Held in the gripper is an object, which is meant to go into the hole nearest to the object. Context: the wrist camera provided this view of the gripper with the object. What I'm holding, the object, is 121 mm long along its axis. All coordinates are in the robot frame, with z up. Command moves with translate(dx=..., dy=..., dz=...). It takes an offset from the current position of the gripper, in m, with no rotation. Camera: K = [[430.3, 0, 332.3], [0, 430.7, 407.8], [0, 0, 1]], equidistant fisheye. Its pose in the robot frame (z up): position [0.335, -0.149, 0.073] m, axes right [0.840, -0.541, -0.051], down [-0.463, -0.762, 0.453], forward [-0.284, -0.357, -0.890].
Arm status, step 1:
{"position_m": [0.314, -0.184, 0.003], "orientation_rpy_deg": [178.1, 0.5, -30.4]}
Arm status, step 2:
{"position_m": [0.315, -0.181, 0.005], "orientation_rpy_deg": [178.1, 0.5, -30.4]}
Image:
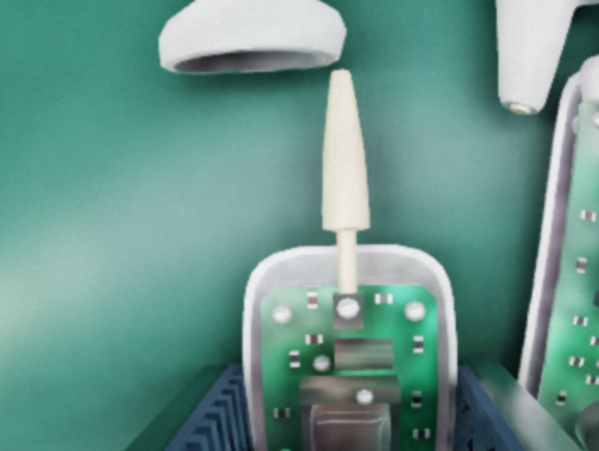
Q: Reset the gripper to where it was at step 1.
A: translate(dx=-0.001, dy=-0.003, dz=-0.002)
